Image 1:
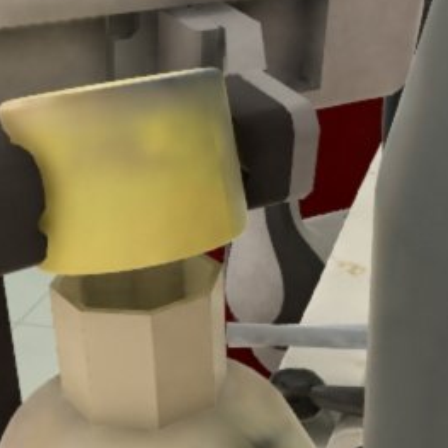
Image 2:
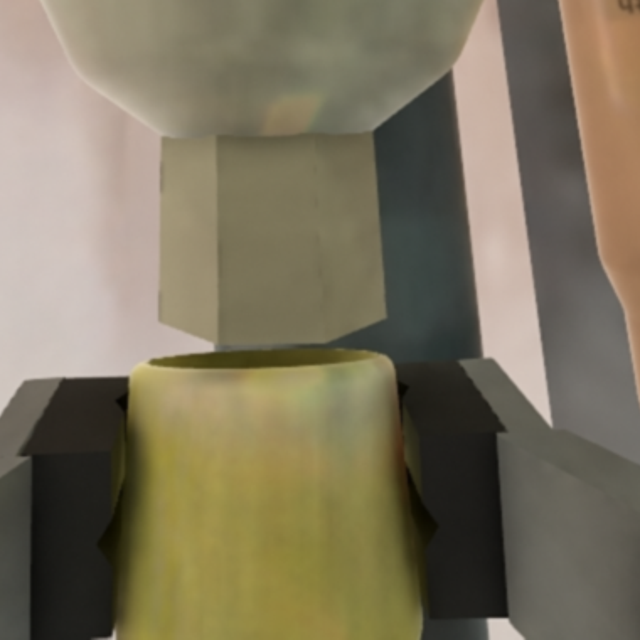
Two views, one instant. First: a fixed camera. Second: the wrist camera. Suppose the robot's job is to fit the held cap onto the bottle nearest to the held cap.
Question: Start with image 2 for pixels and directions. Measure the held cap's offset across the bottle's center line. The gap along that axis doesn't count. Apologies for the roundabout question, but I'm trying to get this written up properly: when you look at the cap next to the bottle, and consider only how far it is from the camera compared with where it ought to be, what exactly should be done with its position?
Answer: Move it closer to the camera
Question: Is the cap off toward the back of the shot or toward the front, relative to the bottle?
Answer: Toward the back
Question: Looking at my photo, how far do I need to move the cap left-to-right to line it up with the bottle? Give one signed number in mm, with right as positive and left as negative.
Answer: +2 mm
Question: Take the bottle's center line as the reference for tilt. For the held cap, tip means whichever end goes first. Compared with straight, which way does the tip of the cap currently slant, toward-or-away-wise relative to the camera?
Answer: Away from the camera
